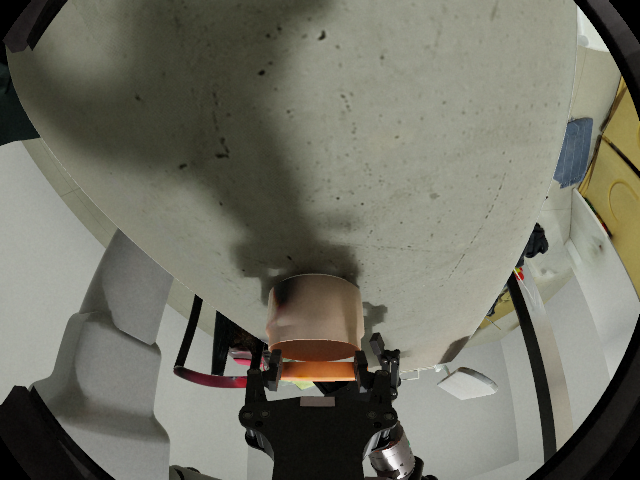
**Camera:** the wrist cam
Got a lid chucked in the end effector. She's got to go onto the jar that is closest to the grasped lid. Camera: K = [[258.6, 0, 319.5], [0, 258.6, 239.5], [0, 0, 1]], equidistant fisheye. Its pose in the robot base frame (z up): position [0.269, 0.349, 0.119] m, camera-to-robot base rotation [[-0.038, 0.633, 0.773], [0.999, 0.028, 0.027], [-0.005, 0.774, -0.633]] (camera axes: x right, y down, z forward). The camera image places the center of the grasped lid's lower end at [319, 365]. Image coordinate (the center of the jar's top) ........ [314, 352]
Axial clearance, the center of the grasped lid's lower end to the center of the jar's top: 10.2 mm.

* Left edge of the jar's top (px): [268, 350]
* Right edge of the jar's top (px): [360, 351]
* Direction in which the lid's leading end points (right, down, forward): [0.00, -0.84, 0.54]
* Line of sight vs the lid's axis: 86 degrees
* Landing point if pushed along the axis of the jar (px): [319, 355]
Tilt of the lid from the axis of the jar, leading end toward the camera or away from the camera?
Toward
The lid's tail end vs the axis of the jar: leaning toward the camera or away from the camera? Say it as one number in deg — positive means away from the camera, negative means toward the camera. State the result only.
7
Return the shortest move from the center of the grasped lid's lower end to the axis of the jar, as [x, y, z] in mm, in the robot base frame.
[-12.9, -4.6, 0.0]
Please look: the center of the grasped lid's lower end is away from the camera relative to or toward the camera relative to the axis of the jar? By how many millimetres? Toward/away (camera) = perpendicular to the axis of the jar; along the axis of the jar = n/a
Can't tell exactly from this view: somewhere between 6.0 mm away and 22.0 mm away. A closer look or another angle would help.
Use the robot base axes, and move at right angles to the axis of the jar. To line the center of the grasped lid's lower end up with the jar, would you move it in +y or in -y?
-y
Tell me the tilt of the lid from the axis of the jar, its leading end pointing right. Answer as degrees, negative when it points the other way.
0
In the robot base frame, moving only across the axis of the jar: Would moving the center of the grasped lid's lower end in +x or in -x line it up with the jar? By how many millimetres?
Can't tell exactly from this view: probably between 18.0 mm -x and 2.0 mm -x. A closer look or another angle would help.
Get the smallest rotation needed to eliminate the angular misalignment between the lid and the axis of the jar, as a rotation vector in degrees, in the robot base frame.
[0, -7, 0]
